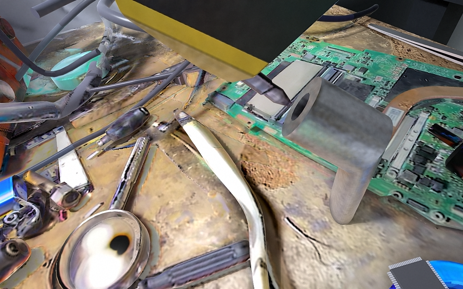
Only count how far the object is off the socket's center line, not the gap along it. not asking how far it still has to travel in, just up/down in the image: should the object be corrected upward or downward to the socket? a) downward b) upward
b

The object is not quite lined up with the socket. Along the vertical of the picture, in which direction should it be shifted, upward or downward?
Upward

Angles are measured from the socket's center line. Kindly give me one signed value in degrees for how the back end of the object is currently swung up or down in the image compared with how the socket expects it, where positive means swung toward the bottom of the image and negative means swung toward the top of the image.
-6°

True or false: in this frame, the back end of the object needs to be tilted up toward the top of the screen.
False
